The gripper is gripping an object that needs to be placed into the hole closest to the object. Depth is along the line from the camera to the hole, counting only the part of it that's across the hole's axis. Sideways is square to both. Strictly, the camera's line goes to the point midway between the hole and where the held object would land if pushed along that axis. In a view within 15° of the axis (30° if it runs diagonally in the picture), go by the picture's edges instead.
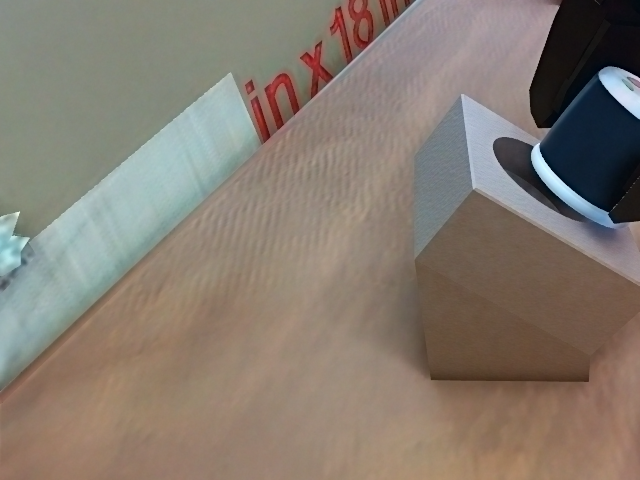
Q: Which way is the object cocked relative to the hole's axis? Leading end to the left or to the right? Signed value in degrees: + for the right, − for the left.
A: 0
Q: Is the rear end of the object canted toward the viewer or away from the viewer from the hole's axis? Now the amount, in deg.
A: 0 degrees
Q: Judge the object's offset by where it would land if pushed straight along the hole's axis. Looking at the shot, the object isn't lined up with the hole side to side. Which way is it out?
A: Right
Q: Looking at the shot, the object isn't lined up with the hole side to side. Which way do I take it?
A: Left
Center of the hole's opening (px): (544, 177)
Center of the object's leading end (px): (577, 188)
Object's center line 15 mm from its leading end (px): (616, 147)
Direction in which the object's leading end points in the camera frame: [-0.50, 0.69, 0.52]
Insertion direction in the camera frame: [-0.50, 0.69, 0.53]
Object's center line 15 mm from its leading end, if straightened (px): (615, 146)
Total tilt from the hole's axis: 0 degrees
